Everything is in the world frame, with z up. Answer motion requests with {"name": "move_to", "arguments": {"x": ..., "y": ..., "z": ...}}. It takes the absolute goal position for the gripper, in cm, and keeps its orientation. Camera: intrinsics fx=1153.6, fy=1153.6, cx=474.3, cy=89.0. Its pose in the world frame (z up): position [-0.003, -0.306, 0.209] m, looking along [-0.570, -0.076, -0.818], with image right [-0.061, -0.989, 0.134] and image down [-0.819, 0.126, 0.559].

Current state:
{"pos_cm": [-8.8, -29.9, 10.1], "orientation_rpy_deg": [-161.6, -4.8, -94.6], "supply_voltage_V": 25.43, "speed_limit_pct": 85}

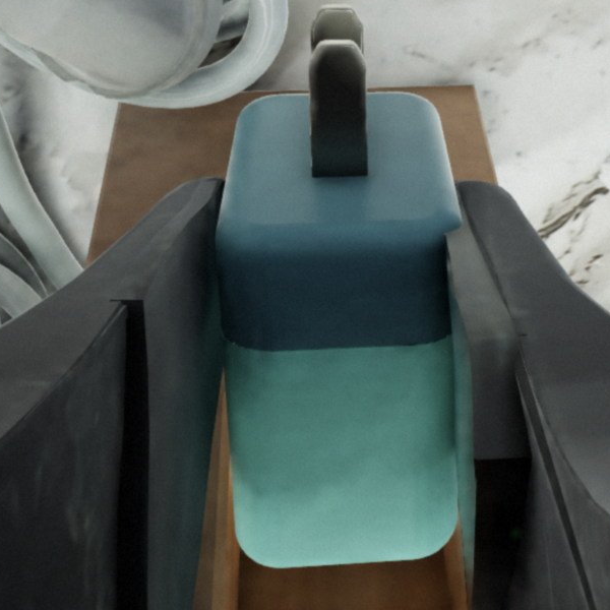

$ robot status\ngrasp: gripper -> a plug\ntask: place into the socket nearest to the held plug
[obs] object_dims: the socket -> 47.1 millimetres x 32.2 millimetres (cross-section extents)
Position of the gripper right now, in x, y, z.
[-8.8, -29.9, 10.1]
